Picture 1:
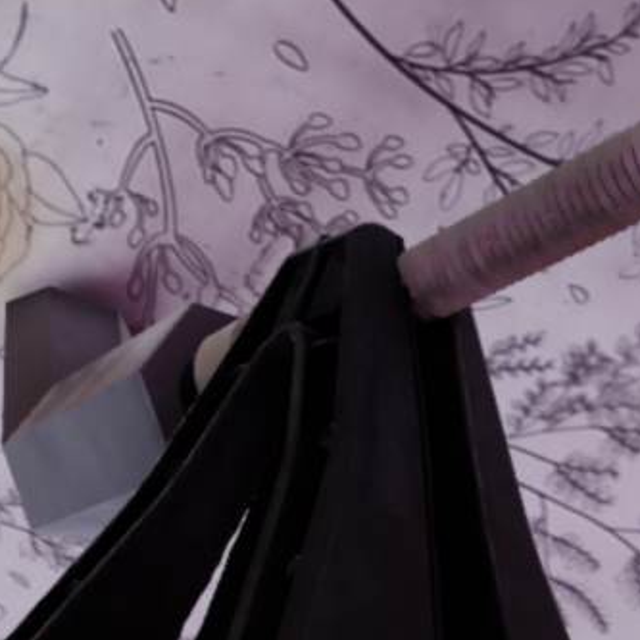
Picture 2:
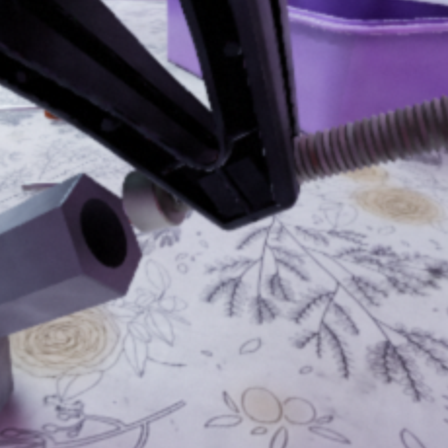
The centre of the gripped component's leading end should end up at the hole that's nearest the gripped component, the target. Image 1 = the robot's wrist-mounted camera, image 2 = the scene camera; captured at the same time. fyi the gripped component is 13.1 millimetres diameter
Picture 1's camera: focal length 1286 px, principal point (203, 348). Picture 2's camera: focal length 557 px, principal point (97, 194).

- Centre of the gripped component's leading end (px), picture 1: (233, 383)
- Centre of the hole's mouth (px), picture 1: (230, 398)
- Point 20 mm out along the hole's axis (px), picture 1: (318, 357)
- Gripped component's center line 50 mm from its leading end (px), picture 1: (553, 217)
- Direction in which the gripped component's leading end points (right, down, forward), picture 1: [-0.60, 0.34, 0.72]
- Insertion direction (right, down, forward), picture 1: [-0.51, 0.27, 0.82]
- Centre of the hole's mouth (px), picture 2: (104, 232)
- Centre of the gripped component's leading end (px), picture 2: (138, 202)
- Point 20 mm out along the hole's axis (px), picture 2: (186, 198)
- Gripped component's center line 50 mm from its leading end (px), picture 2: (406, 132)
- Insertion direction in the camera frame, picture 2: [-0.77, 0.36, 0.53]
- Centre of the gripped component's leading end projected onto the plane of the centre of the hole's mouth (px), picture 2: (107, 215)
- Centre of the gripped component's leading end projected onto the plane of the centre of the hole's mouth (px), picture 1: (199, 399)

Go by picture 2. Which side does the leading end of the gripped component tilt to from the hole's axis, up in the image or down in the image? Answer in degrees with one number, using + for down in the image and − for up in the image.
-8

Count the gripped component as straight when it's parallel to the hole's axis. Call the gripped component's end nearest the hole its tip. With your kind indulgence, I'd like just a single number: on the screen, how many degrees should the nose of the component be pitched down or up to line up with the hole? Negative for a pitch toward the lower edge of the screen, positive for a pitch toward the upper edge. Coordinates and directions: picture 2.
-8°

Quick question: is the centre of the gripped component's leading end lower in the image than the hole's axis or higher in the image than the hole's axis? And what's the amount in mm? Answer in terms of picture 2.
Higher, 3.0 mm

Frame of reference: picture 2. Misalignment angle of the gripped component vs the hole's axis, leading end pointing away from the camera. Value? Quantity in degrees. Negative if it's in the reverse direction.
3

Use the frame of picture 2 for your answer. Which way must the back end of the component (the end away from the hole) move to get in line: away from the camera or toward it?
Away from the camera

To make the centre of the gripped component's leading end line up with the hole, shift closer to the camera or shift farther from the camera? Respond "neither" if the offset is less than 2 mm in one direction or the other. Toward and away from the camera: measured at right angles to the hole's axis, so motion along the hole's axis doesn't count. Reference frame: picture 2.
Closer

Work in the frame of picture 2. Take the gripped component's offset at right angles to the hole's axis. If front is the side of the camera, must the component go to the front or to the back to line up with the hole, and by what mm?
To the front, 3.6 mm.

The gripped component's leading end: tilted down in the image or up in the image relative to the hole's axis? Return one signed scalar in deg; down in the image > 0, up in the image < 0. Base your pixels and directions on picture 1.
1

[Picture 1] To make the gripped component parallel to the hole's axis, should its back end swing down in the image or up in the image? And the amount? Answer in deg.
Down, 1°
